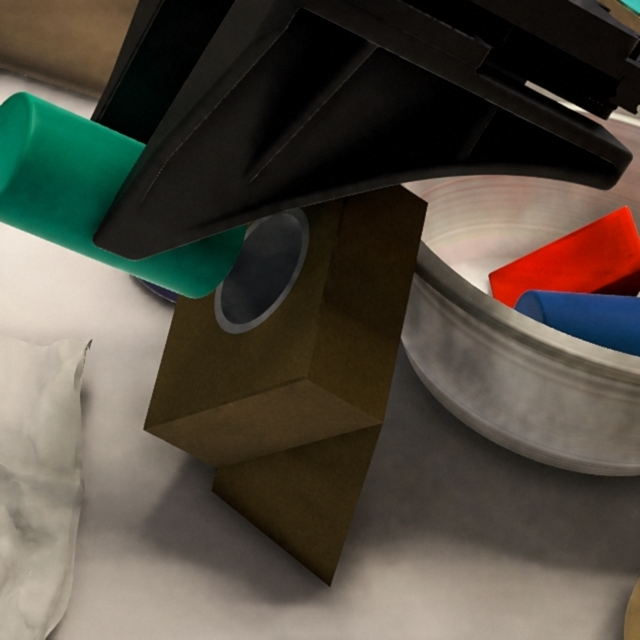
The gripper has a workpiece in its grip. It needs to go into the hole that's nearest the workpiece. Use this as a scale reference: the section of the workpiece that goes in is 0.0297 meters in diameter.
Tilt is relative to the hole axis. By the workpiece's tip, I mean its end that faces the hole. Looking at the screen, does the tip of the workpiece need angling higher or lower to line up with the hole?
Lower
